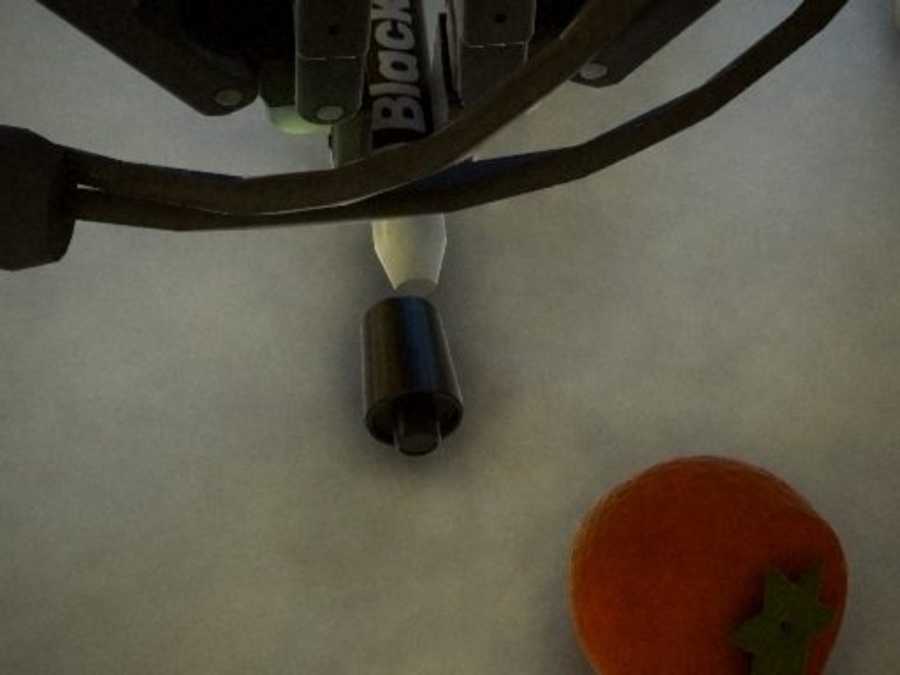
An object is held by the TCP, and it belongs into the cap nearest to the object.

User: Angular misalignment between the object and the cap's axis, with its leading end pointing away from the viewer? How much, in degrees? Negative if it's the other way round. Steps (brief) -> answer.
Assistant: Leading end at (416, 288)
50 mm back along its center line: (390, 75)
If it were straight, that would be at (387, 107)
The difference has a component of 35.5 px toward the viewer
At about 3.39 px/mm, that's 35.5 / 3.39 = 10.5 mm
Its rear end leans asin(10.5 / 50) = 12° that way, so its leading end points away from the viewer
=> +12
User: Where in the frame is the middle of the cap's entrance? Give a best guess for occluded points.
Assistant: (400, 320)
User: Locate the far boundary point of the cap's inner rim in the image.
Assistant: (403, 342)
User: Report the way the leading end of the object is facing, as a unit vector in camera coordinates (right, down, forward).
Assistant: [0.12, 0.90, -0.42]
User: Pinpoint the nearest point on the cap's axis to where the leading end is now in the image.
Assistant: (396, 295)
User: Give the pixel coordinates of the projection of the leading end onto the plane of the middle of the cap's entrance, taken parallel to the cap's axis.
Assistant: (419, 312)
